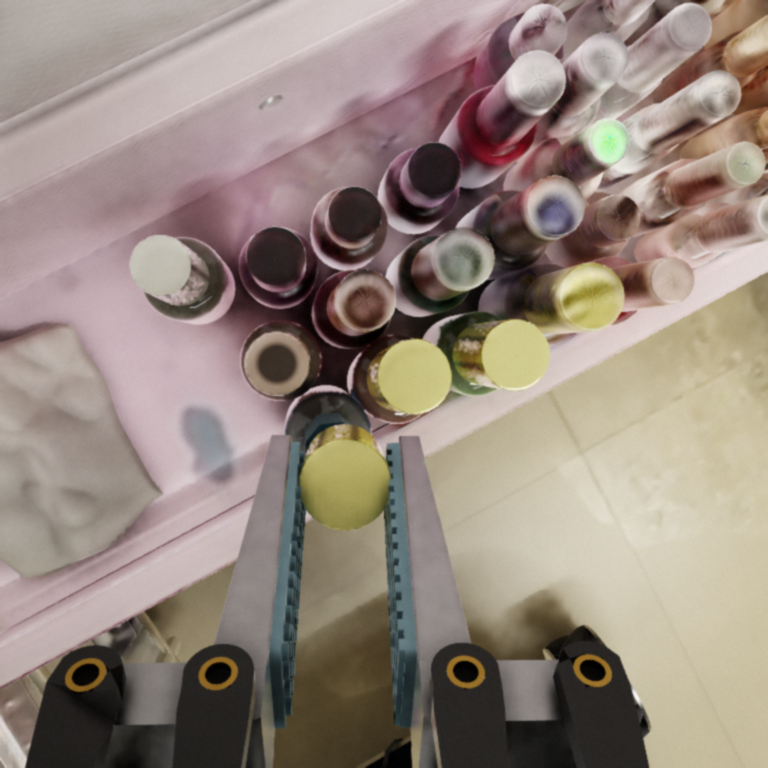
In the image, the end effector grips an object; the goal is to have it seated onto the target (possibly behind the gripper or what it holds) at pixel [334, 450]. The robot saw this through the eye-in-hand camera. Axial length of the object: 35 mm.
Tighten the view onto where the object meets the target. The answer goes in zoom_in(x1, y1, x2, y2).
zoom_in(280, 380, 410, 510)
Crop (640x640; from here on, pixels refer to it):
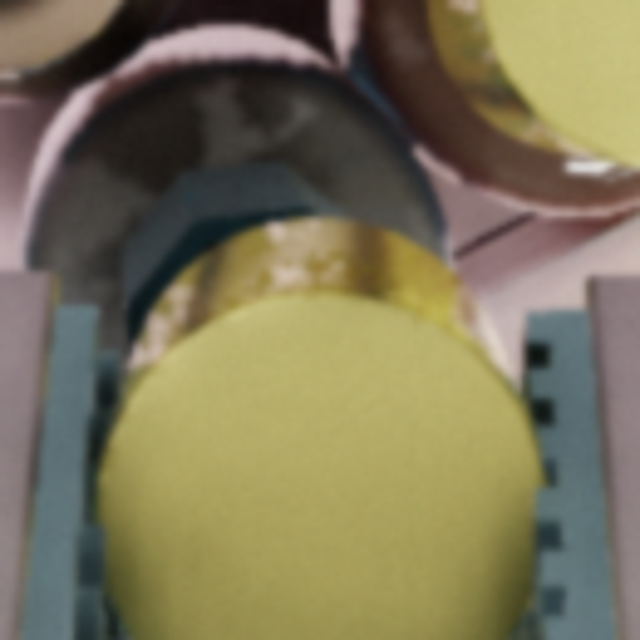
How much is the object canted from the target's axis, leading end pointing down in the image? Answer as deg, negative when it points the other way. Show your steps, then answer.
Leading end at (317, 410)
30 mm back along its center line: (321, 499)
If it were straight, that would be at (356, 506)
The difference has a component of 8.5 px up in the image
At about 21.48 px/mm, that's 8.5 / 21.48 = 0.4 mm
Its rear end leans asin(0.4 / 30) = 1° that way, so its leading end points down in the image
Final answer: 1
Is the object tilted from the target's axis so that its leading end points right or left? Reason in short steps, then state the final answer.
Leading end at (317, 410)
30 mm back along its center line: (321, 499)
If it were straight, that would be at (356, 506)
The difference has a component of 35.4 px left
At about 21.62 px/mm, that's 35.4 / 21.62 = 1.6 mm
Its rear end leans asin(1.6 / 30) = 3° that way, so its leading end points right
Final answer: Right
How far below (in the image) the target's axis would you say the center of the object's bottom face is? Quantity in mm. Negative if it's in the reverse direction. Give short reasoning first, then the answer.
Leading end at (317, 410), target at (266, 348)
Gap along the axis ≈ 8.2 mm
Pushed straight on, it lands at (309, 388)
Its miss has a component of 40.8 px down in the image
Scale that way ≈ 17.7 px/mm
Offset = 40.8 / 17.7 = 2.3 mm
Final answer: 2.3
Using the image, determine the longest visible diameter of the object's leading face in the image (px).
389 px
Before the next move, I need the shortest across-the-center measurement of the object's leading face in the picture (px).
383 px
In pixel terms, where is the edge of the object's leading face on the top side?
(317, 216)
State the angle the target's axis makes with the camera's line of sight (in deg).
8°
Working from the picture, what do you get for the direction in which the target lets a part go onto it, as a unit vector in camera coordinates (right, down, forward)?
[-0.11, -0.05, 0.99]
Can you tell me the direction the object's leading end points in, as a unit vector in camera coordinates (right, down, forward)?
[-0.06, -0.03, 1.00]
